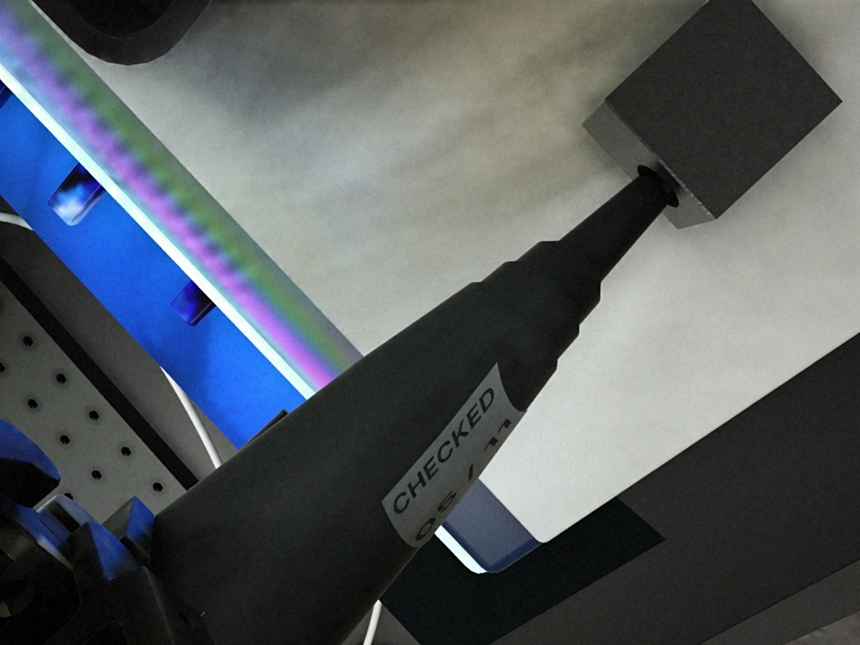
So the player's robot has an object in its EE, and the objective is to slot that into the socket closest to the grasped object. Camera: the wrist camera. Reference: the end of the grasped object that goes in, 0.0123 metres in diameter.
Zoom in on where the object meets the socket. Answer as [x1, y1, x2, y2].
[510, 150, 680, 320]
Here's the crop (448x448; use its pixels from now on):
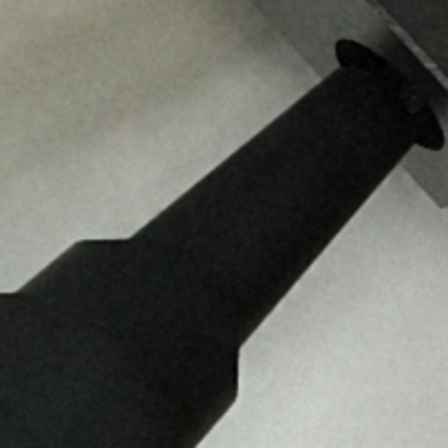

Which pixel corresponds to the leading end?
(372, 109)

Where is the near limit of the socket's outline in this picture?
(406, 78)

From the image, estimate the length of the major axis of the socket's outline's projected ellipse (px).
150 px

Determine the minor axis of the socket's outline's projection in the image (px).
45 px

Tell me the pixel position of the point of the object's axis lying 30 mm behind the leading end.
(148, 326)

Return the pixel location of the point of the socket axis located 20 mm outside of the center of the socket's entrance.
(227, 247)

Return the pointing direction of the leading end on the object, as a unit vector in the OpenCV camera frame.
[0.72, -0.67, 0.19]

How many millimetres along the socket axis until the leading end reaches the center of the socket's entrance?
1.4 mm

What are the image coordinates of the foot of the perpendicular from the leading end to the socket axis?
(378, 105)

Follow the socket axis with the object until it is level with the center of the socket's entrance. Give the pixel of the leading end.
(383, 98)

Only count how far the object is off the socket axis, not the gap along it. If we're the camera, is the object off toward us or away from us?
away from us

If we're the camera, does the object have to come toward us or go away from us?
toward us

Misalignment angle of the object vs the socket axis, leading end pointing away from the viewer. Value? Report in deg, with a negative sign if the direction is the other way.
12

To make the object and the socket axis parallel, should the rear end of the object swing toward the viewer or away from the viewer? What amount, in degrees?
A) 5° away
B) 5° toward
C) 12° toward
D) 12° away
D
